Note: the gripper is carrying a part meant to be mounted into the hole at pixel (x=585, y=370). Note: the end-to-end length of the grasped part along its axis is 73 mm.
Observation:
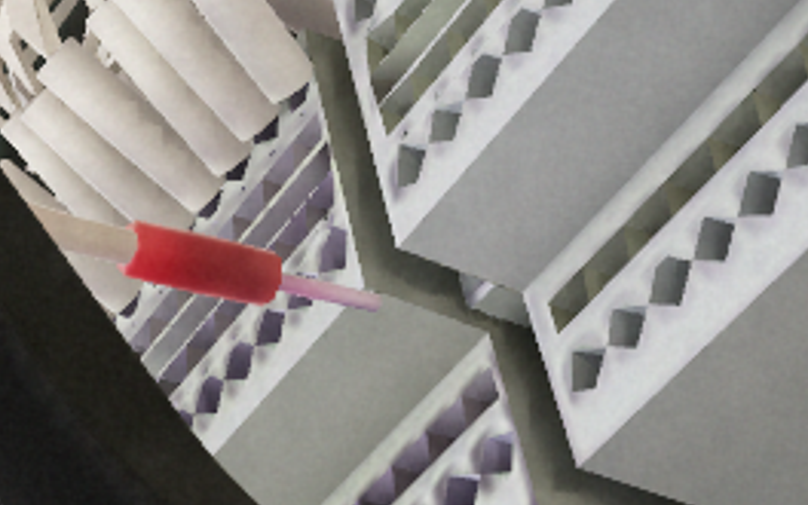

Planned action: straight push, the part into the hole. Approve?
No. Tilt the part's back end 5° further from the camera, pivoting on its leading end. Shift the part 6.6 mm further from the camera. Then push it straight in.
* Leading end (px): (377, 304)
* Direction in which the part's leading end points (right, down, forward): [0.88, 0.33, 0.35]
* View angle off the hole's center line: 55°

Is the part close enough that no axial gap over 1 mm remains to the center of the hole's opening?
No
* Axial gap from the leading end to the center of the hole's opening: 22.4 mm
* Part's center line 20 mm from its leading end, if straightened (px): (129, 219)
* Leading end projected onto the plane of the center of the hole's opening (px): (635, 393)
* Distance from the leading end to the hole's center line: 6.6 mm
